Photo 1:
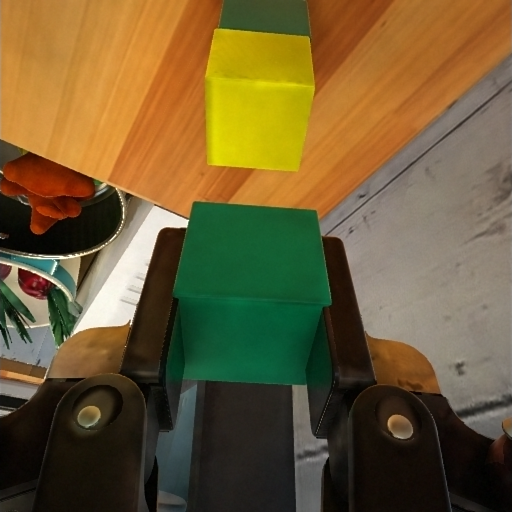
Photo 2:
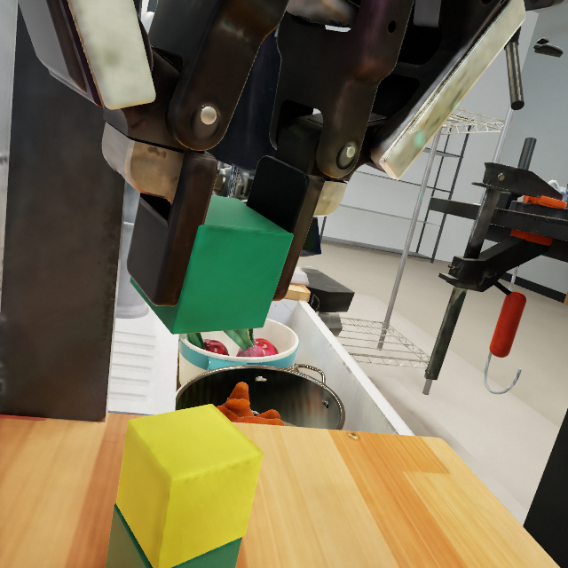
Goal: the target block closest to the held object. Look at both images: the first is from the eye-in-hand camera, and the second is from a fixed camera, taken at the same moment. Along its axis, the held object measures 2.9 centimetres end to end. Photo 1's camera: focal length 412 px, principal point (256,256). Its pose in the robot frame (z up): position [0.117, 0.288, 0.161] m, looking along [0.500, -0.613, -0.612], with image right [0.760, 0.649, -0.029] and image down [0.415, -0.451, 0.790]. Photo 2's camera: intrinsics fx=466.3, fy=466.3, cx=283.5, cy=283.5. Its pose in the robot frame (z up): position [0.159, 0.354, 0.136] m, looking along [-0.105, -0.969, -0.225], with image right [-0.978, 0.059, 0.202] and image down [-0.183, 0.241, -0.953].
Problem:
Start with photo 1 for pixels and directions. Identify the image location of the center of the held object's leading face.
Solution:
(251,250)
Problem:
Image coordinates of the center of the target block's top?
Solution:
(256,130)
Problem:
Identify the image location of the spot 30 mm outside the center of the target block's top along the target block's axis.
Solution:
(252,203)
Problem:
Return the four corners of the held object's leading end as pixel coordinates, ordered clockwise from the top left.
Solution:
(192,199), (317,208), (299,292), (195,285)
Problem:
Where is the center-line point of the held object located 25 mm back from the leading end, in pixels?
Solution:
(248,329)
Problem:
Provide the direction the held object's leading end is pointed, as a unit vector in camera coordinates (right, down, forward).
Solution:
[0.02, -0.68, 0.73]
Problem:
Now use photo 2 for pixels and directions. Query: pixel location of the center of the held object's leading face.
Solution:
(196,305)
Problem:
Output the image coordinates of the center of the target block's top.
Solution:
(195,435)
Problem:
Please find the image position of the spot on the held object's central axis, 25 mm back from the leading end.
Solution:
(218,224)
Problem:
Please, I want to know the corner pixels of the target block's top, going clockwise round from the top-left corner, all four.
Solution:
(126,418), (212,402), (265,452), (172,479)
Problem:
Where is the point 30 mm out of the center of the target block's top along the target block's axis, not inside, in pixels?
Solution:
(212,339)
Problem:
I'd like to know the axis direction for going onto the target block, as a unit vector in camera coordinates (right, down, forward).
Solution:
[-0.20, 0.95, 0.23]
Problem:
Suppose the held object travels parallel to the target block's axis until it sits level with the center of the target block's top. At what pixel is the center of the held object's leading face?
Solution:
(177,417)
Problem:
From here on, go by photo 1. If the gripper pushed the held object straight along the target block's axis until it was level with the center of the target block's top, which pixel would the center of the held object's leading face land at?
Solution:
(255,159)
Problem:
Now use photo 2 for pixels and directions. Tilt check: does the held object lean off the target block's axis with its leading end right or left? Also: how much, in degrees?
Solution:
Left, 5°
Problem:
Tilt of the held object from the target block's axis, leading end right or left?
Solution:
Left
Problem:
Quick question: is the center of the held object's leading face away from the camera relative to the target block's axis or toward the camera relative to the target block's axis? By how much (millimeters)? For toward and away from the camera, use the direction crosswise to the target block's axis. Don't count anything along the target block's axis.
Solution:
Away, 8.5 mm
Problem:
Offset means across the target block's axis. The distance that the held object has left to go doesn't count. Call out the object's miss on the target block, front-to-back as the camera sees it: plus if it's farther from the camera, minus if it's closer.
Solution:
+8.5 mm
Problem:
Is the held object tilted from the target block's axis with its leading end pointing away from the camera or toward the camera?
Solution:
Away
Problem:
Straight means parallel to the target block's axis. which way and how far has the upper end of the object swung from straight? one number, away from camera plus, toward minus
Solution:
-8°
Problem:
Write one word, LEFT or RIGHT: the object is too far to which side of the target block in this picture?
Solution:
LEFT
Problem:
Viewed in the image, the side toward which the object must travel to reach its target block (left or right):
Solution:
Right
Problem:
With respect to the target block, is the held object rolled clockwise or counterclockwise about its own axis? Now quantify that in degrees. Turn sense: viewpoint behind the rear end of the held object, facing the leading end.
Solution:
0°
